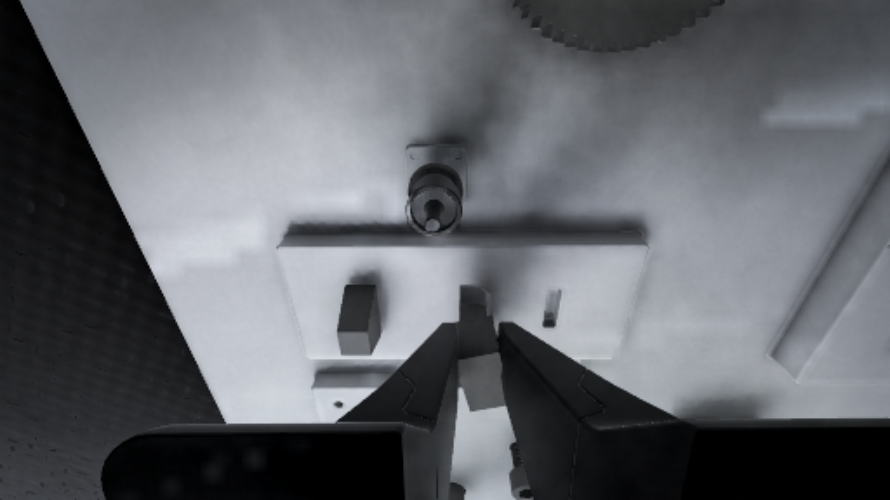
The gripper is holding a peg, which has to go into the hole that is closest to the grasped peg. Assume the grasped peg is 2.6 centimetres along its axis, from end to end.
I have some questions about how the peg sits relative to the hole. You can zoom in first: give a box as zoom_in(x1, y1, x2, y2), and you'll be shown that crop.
zoom_in(390, 240, 580, 430)
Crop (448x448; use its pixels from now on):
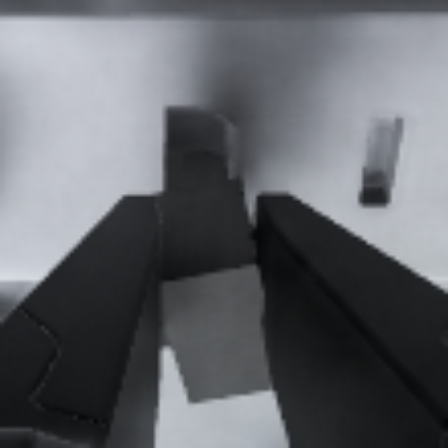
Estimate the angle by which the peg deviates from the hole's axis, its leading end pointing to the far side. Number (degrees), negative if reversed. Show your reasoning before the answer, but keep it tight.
If it were straight, the peg would be seen about 42° from end-on
It's seen about 40° from end-on
Its tail end leans 42 - 40 = 2° to the near side, so its leading end points to the far side
Final answer: 2
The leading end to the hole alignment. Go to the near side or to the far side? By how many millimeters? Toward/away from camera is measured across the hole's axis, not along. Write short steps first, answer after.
Leading end at (203, 196), hole at (199, 159)
Gap along the axis ≈ 3.9 mm
Pushed straight in, it lands at (202, 178)
Its miss has a component of 19.6 px to the far side
Scale that way ≈ 5.29 px/mm
Offset = 19.6 / 5.29 = 3.7 mm
Final answer: Near side, 3.7 mm
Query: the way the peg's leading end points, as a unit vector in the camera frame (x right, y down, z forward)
[-0.01, -0.48, 0.88]
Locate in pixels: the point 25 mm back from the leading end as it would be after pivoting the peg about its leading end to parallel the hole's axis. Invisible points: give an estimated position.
(216, 336)
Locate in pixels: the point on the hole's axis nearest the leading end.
(201, 176)
